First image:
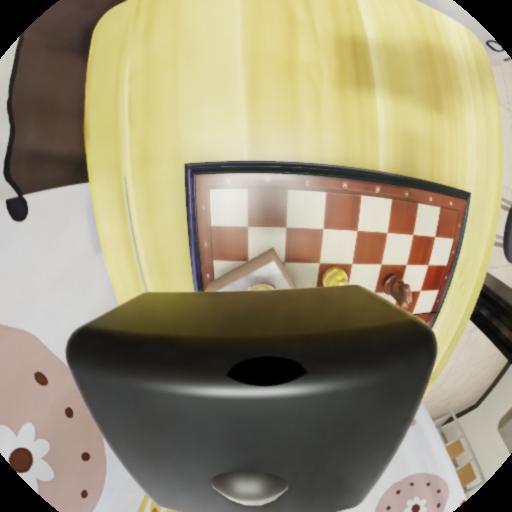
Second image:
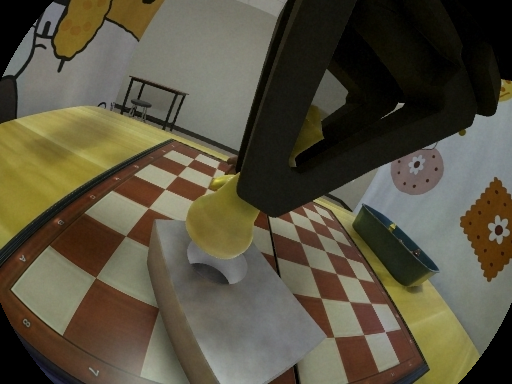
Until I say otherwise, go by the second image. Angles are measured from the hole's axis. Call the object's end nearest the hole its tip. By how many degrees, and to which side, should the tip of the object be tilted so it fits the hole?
11° to the right
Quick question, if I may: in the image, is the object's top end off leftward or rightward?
It is off 11° rightward.
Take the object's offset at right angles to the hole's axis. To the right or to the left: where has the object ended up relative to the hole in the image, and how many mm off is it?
To the left, 5.9 mm
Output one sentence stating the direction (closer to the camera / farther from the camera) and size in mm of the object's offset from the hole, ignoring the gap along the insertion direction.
The object is 1.1 mm closer to the camera.
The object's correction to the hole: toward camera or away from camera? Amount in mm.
Away from camera, 1.1 mm.
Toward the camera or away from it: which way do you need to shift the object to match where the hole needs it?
Away
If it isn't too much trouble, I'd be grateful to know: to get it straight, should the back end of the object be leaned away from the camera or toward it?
Toward
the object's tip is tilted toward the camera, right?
yes
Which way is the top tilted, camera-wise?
Away from the camera.
